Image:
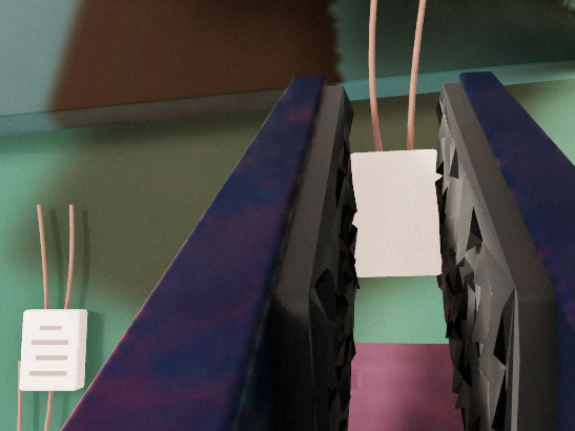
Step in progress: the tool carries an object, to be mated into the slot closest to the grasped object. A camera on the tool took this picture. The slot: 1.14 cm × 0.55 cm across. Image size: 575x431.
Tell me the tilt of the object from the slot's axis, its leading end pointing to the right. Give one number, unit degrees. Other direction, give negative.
+3

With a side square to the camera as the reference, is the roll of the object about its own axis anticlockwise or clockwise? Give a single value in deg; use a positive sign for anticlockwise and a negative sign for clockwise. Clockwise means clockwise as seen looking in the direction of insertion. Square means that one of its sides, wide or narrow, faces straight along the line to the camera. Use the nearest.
-7

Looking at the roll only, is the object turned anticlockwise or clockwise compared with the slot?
clockwise

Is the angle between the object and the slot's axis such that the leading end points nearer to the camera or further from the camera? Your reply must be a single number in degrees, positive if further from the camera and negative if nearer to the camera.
-19

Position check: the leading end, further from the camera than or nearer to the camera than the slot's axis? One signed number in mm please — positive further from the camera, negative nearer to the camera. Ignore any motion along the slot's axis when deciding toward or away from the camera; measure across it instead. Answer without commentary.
-2.9

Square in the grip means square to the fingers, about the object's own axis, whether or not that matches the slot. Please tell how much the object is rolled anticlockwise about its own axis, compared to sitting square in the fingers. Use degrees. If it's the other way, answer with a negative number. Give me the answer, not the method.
-8

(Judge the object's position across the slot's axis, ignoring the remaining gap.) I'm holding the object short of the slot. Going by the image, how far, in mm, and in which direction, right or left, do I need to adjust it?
9.8 mm, left

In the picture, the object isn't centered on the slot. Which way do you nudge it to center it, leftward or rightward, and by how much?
Leftward, 9.8 mm
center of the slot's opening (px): (316, 378)
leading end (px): (399, 275)
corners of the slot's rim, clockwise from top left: (273, 367), (361, 368), (361, 389), (268, 388)
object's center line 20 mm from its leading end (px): (393, 107)
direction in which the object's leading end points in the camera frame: [0.03, 1.00, -0.08]
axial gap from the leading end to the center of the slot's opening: 14.9 mm
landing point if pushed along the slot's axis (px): (395, 390)
